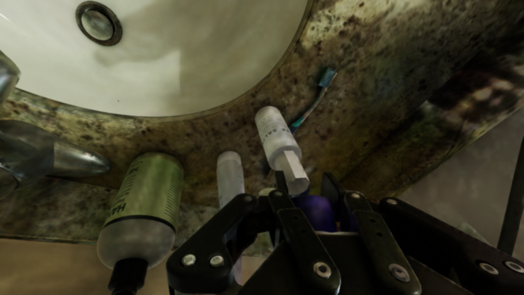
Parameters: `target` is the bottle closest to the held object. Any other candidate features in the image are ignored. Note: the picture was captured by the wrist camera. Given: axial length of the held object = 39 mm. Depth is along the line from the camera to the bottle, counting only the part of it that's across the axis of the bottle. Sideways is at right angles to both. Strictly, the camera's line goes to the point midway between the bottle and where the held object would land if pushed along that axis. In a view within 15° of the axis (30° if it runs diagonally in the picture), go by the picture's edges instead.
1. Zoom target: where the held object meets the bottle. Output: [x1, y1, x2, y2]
[250, 130, 350, 230]
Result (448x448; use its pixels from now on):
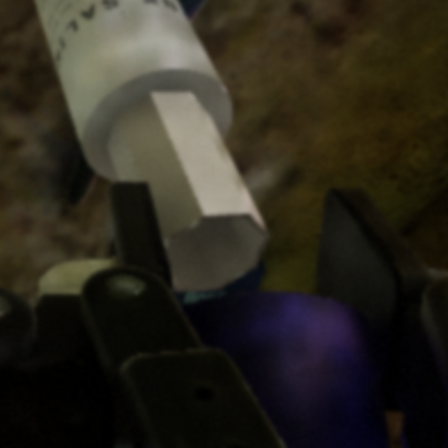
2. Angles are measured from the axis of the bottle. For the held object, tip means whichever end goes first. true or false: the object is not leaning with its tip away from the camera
true
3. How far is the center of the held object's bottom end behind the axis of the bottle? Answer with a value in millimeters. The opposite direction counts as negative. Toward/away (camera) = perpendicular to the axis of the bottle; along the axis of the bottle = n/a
-12.4
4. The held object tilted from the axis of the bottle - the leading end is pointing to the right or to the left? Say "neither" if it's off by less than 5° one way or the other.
right
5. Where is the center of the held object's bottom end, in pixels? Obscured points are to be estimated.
(256, 334)
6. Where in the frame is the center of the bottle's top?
(211, 254)
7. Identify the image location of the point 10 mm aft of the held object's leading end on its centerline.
(263, 396)
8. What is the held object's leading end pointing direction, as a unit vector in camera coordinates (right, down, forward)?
[0.03, -0.80, 0.60]
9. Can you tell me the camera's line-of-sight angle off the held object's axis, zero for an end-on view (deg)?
69°
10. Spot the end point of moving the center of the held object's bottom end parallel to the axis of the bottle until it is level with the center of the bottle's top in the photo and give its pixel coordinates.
(203, 213)
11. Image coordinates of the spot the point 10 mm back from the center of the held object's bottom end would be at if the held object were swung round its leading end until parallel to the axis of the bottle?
(280, 388)
